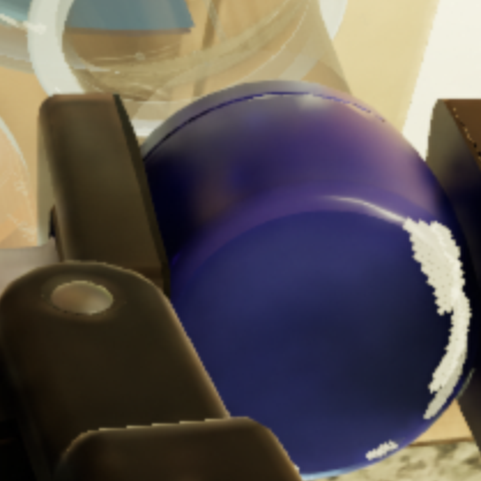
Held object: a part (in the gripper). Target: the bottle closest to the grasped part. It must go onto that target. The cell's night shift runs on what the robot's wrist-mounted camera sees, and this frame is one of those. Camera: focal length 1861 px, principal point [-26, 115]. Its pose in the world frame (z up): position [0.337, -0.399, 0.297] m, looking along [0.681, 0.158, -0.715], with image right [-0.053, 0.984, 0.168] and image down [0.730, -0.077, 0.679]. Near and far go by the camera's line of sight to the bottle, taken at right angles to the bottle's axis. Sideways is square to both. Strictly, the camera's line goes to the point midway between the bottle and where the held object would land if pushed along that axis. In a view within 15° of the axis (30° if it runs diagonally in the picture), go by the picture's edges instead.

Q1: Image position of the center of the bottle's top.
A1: [238, 143]
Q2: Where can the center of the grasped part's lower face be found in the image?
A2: [265, 223]
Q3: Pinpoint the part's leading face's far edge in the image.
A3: [315, 352]
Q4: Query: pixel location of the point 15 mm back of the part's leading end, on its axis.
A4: [298, 304]
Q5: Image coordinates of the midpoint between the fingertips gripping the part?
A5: [268, 186]
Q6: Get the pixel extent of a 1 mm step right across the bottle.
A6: 10.7
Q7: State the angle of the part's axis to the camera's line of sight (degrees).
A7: 29
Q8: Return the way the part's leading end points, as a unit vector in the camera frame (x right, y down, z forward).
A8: [-0.04, -0.40, 0.91]
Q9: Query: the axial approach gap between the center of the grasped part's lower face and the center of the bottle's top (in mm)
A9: 8.9
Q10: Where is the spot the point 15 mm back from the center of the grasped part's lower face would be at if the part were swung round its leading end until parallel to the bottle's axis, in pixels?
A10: [314, 349]
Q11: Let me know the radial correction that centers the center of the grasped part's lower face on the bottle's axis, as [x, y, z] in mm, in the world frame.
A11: [-1.8, -0.4, 0.0]
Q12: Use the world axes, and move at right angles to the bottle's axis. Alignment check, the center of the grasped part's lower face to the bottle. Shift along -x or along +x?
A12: -x
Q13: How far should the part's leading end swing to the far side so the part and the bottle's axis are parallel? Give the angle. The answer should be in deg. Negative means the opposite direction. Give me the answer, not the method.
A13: -21
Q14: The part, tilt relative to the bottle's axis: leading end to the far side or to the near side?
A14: far side
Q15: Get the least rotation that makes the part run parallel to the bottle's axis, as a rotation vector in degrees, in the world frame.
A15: [-8, 19, 0]
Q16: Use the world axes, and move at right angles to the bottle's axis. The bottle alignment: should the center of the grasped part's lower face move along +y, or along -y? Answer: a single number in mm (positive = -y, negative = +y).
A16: 0.4
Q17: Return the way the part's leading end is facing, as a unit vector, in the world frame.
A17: [0.33, 0.14, -0.93]
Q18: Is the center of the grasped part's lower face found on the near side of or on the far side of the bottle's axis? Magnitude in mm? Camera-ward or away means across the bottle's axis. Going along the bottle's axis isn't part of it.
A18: 1.8 mm to the far side
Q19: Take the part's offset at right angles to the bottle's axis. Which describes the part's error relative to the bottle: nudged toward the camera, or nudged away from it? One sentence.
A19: It's nudged away from the camera.
